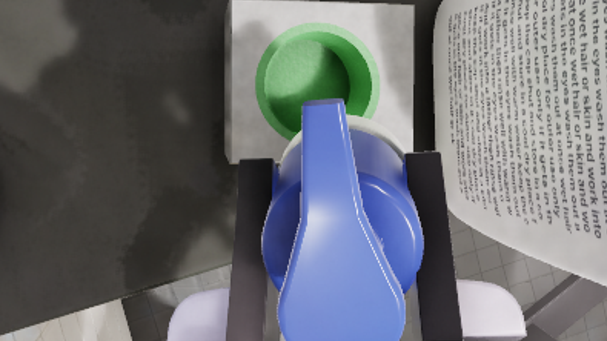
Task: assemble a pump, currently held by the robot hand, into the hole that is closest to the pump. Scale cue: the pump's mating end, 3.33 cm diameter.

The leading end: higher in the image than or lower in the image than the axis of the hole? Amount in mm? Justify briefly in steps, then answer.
Leading end at [345, 176], hole at [319, 85]
Gap along the axis ≈ 39.4 mm
Pushed straight in, it lands at [315, 159]
Its miss has a component of 74.5 px down in the image
Scale that way ≈ 3.16 px/mm
Offset = 74.5 / 3.16 = 23.6 mm
Answer: 23.6 mm lower
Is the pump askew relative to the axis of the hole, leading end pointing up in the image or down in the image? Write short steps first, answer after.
Leading end at [345, 176]
50 mm back along its center line: [344, 279]
If it were straight, that would be at [415, 214]
The difference has a component of 64.4 px down in the image
At about 5.85 px/mm, that's 64.4 / 5.85 = 11.0 mm
Its back end leans asin(11.0 / 50) = 13° that way, so its leading end points up in the image
Answer: Up
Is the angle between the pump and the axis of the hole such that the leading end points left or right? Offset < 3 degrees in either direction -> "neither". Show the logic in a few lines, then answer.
Leading end at [345, 176]
50 mm back along its center line: [344, 279]
If it were straight, that would be at [415, 214]
The difference has a component of 66.6 px left
At about 5.65 px/mm, that's 66.6 / 5.65 = 11.8 mm
Its back end leans asin(11.8 / 50) = 14° that way, so its leading end points right
Answer: Right
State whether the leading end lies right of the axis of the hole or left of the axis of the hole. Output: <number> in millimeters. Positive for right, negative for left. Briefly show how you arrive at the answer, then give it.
Leading end at [345, 176], hole at [319, 85]
Gap along the axis ≈ 39.4 mm
Pushed straight in, it lands at [315, 159]
Its miss has a component of 3.3 px left
Scale that way ≈ 3.11 px/mm
Offset = 3.3 / 3.11 = 1.1 mm
Answer: -1.1
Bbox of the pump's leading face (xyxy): [280, 114, 411, 235]
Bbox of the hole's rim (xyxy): [264, 31, 371, 138]
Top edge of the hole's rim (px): [319, 30]
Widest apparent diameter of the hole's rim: 108 px
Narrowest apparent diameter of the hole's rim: 106 px
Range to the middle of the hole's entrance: 18.9 cm
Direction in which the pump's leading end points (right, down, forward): [0.03, -0.24, 0.97]
